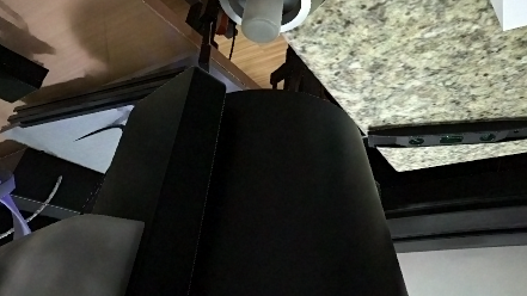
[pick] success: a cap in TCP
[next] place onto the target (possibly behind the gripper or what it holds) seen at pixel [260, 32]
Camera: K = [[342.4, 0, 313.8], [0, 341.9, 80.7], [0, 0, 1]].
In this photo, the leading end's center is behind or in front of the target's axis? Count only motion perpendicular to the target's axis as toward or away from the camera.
Behind

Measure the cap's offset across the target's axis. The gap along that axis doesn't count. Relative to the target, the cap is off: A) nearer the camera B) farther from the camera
B

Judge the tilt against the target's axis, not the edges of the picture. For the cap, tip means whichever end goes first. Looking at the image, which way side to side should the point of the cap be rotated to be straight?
Right

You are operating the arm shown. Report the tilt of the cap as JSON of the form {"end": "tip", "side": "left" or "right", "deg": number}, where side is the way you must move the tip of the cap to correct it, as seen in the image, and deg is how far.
{"end": "tip", "side": "right", "deg": 7}

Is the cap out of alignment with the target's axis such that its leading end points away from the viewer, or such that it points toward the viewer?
Away

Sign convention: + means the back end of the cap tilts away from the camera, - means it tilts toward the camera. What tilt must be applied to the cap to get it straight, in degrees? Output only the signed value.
+12

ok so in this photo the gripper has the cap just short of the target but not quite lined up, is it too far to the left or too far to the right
too far to the right

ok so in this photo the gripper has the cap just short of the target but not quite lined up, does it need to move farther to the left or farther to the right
farther to the left
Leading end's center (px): (262, 160)
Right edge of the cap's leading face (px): (357, 160)
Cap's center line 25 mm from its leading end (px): (266, 266)
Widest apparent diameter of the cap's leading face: 210 px
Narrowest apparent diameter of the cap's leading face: 122 px
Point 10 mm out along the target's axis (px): (256, 57)
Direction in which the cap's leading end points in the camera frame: [-0.14, -0.68, 0.72]
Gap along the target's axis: 38.1 mm
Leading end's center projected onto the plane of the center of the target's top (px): (275, 47)
